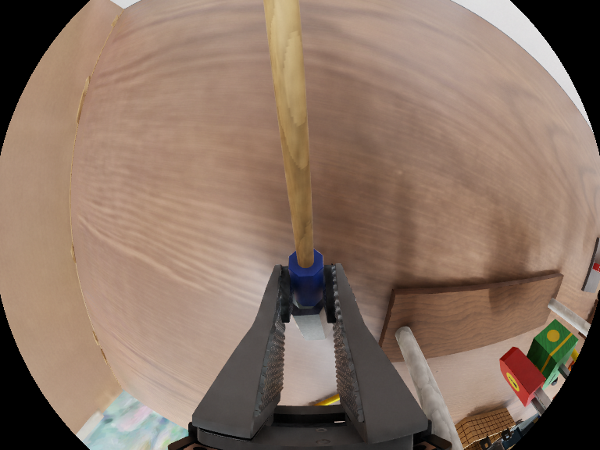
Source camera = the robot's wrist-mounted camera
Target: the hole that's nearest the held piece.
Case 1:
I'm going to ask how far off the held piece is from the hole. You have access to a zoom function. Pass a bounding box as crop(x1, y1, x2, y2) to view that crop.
crop(250, 220, 360, 330)
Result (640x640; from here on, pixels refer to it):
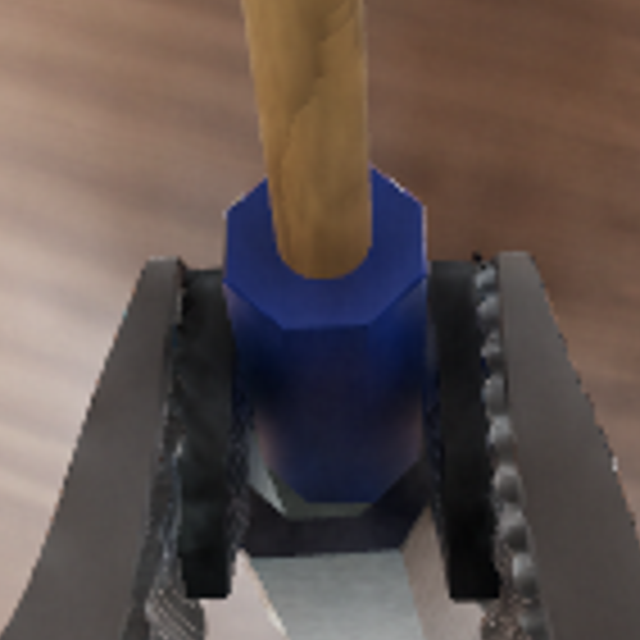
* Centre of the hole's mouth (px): (325, 444)
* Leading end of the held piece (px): (341, 434)
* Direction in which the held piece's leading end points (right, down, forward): [0.07, 0.67, 0.74]
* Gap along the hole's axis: 0.2 cm
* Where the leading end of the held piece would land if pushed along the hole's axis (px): (344, 446)
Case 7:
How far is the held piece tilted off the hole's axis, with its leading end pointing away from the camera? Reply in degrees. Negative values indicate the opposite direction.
+9
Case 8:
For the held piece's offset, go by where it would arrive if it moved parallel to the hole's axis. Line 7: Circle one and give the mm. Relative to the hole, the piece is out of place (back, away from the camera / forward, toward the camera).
Forward, toward the camera, 1 mm
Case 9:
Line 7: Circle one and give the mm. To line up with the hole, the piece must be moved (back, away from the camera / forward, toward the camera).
Back, away from the camera, 1 mm
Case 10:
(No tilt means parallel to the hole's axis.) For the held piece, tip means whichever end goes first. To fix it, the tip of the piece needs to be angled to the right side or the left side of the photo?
It needs to be angled to the right side.
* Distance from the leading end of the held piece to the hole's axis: 0.2 cm
